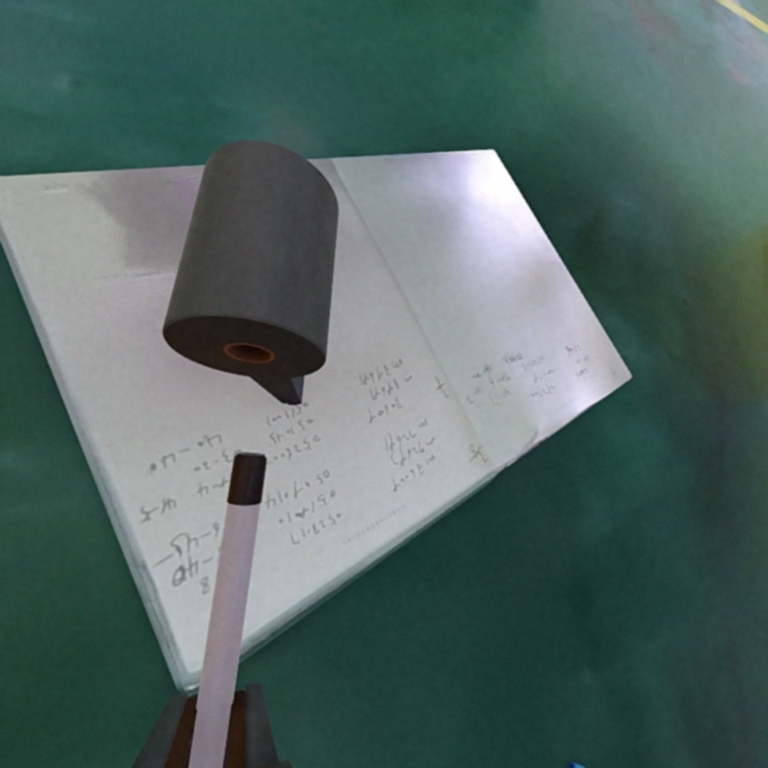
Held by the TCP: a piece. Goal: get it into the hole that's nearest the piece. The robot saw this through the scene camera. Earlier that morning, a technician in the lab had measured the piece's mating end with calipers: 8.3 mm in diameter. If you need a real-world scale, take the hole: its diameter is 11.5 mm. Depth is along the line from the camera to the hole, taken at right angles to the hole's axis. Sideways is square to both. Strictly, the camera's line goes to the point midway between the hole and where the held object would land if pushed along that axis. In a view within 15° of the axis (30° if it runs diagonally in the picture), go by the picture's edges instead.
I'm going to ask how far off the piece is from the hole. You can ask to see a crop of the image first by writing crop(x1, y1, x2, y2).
crop(100, 250, 440, 590)
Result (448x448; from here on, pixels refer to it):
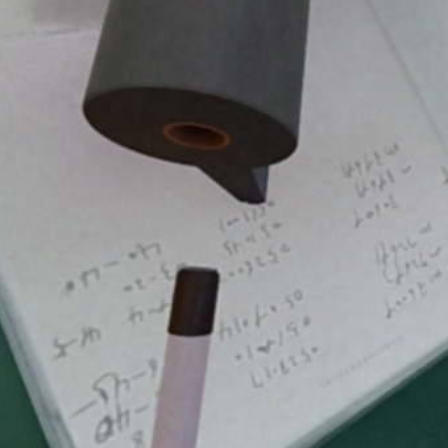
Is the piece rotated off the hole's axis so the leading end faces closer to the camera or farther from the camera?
Closer
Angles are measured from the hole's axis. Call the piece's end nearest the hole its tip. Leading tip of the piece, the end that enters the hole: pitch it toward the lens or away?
Away
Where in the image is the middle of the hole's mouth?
(197, 136)
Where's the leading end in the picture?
(199, 268)
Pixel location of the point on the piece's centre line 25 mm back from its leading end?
(180, 400)
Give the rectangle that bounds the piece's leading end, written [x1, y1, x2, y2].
[177, 266, 221, 271]
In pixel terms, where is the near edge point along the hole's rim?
(198, 126)
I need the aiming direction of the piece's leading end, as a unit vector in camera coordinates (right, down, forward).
[0.10, -0.99, 0.11]
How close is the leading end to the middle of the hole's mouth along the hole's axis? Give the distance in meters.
0.0279 m
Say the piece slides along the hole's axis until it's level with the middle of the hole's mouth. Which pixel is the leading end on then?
(218, 138)
